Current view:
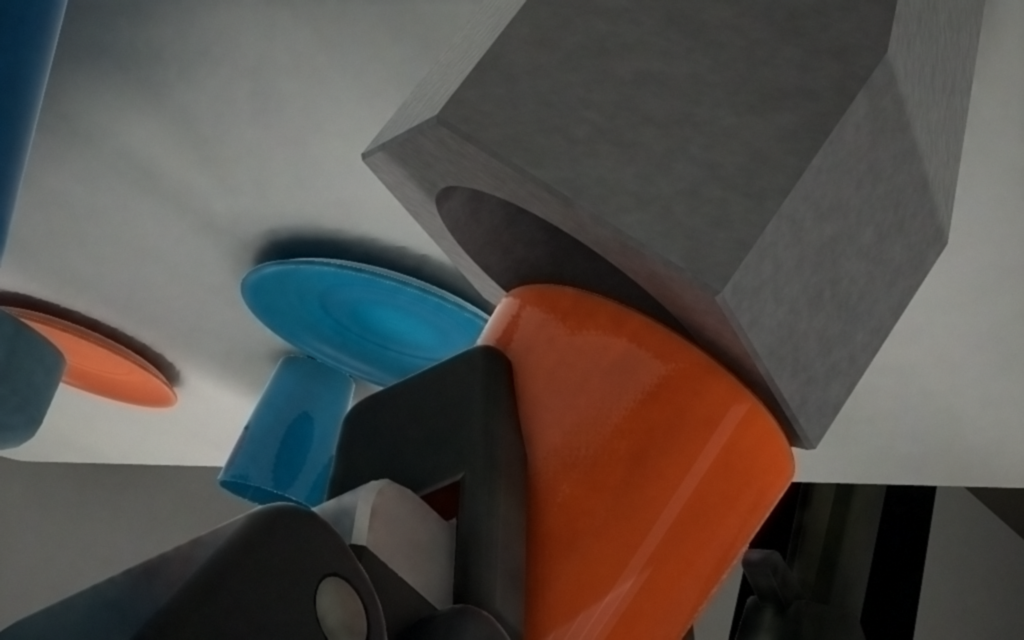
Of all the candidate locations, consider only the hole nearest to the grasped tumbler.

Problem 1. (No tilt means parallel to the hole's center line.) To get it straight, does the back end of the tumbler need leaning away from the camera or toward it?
Away from the camera

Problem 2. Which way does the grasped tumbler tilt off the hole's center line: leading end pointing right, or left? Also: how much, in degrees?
left, 1°

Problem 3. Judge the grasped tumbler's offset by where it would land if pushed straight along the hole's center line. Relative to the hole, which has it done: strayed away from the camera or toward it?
away

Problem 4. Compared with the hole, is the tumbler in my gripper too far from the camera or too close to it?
It's too far from the camera.

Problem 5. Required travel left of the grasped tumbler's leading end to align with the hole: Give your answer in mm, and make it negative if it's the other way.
13.4
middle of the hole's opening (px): (573, 297)
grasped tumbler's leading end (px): (640, 394)
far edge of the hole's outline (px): (557, 332)
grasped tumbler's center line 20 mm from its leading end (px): (553, 529)
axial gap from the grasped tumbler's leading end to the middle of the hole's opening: 4.6 mm
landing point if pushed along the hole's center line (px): (660, 364)
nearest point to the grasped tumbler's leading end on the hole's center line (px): (551, 327)
